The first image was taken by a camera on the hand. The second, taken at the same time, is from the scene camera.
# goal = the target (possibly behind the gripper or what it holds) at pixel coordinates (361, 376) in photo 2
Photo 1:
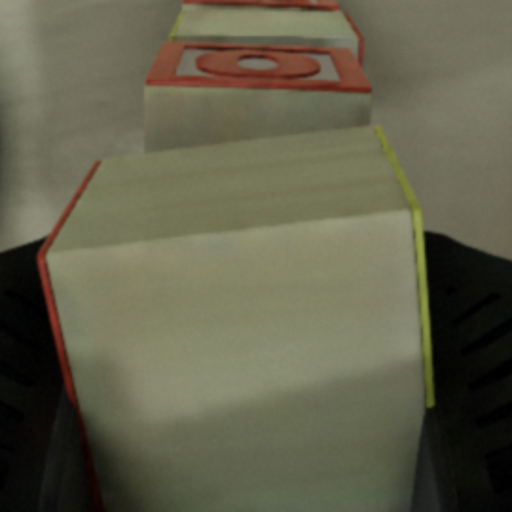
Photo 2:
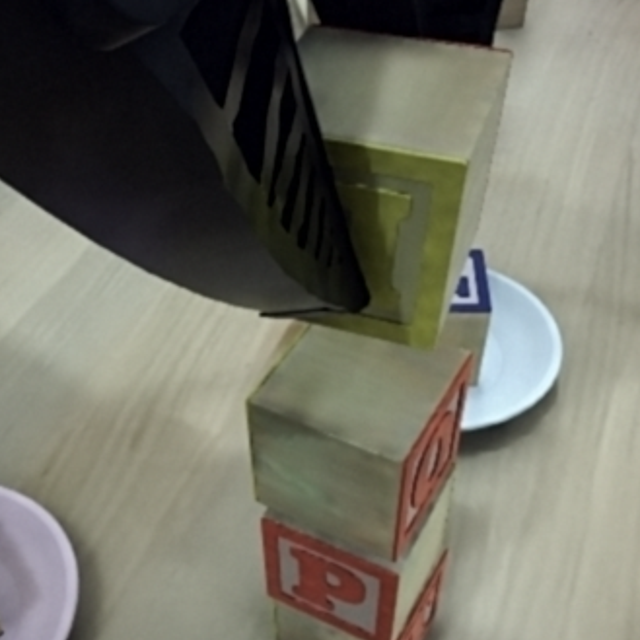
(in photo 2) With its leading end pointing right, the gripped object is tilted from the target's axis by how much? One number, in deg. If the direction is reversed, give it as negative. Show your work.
Leading end at (363, 267)
20 mm back along its center line: (373, 148)
If it were straight, that would be at (368, 148)
The difference has a component of 5.0 px right
At about 7.43 px/mm, that's 5.0 / 7.43 = 0.7 mm
Its back end leans asin(0.7 / 20) = 2° that way, so its leading end points left
Final answer: -2

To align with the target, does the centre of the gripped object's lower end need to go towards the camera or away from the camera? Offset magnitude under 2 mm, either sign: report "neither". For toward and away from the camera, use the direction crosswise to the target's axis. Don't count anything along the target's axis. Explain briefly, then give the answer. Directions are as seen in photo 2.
Photo 2: leading end at (363, 267), target at (361, 376)
Photo 1: leading end at (254, 269), target at (254, 196)
Let g be the gap along the axis, d the offset away from photo 2's camera, and s the offset to the right in photo 2
s ≈ -0.5 mm
In photo 2 it looks 16.6 mm out along the axis: 0.71 g + 0.7 d = 16.6
In photo 1 it looks -0.1 mm across the axis (right is positive): -0.93 d - 0.36 s = -0.1
Solving: g = 23.1 mm, d = 0.3 mm
Final answer: neither

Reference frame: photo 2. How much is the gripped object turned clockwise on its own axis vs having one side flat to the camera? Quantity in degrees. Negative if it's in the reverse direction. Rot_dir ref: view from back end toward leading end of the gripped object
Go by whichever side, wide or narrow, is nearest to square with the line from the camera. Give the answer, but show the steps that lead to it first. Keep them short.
Across its leading end, its midline runs from (275, 249) to (457, 287)
Square to the camera, that would run from (269, 261) to (459, 274)
So it's rolled about 13° clockwise
Final answer: +13

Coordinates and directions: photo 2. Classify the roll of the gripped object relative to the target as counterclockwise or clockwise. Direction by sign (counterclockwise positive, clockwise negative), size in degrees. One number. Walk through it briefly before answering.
Across its leading end, its midline runs from (275, 249) to (457, 287)
Matched to the target, that would run from (281, 240) to (452, 297)
So it's rolled about 10° counterclockwise
Final answer: +10

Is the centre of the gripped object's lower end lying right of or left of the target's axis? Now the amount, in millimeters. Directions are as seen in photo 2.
0.5 mm left

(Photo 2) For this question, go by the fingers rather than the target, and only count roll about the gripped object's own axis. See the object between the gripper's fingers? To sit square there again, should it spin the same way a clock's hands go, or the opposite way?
It should spin the same way as a clock's hands, by 7°.
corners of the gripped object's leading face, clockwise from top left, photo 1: (95, 159), (380, 123), (401, 370), (142, 399)
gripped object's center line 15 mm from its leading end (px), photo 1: (252, 327)
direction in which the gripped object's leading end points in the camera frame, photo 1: [0.00, -0.35, 0.94]
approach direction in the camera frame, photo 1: [-0.02, -0.37, 0.93]
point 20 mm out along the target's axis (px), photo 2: (366, 284)
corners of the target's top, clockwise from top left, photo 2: (323, 302), (476, 352), (407, 465), (243, 400)
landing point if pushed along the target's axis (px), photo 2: (358, 374)
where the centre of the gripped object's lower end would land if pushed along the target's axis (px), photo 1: (253, 200)
